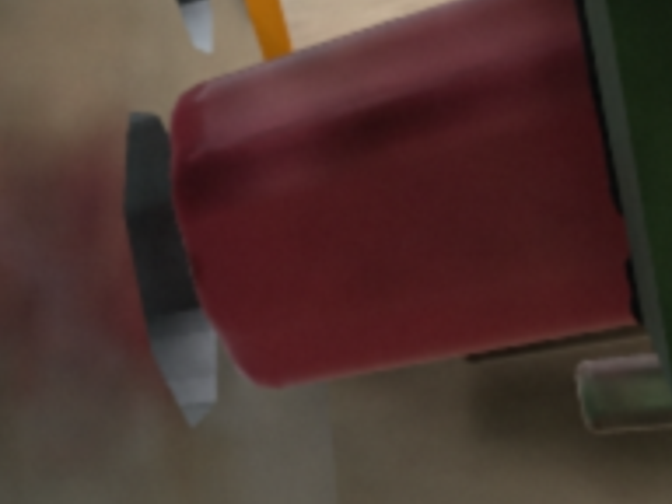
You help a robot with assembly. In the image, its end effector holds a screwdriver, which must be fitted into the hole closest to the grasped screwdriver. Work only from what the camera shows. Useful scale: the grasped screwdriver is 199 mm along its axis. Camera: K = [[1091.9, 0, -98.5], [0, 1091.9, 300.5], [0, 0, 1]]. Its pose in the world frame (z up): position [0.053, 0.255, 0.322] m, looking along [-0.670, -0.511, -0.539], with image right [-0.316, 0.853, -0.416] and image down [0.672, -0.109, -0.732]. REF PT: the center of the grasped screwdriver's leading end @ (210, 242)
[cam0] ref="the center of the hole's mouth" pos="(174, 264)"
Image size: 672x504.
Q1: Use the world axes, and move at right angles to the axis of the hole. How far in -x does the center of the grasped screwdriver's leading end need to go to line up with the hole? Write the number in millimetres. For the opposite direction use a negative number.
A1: +0.1
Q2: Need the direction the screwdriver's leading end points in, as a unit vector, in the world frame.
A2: [0.11, -0.99, -0.07]
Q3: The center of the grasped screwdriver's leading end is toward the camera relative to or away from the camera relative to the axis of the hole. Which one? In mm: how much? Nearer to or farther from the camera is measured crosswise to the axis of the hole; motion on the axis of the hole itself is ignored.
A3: 1.0 mm toward
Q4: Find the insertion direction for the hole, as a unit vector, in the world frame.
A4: [0.08, -1.00, 0.00]
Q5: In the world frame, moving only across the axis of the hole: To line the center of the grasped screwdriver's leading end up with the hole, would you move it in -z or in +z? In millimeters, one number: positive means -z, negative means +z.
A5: +1.6
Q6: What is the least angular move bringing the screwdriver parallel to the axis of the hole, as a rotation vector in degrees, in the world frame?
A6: [-4, 0, -1]
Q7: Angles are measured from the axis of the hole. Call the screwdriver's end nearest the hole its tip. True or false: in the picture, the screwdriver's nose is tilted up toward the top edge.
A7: False
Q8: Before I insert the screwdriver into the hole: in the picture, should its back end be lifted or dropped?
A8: Dropped
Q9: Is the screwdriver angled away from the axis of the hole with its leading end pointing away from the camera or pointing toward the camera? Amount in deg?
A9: 1° away
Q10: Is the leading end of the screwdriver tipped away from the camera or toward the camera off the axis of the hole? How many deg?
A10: 1° away
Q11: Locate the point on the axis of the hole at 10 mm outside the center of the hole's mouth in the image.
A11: (309, 240)
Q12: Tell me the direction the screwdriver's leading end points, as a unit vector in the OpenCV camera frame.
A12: [-0.85, 0.23, 0.47]
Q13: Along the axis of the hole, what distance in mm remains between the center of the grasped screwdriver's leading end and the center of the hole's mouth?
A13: 3.1 mm
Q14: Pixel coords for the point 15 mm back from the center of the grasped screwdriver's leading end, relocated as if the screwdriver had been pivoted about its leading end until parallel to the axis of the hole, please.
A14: (427, 201)
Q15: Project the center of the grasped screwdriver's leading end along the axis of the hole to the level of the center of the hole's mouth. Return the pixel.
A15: (169, 250)
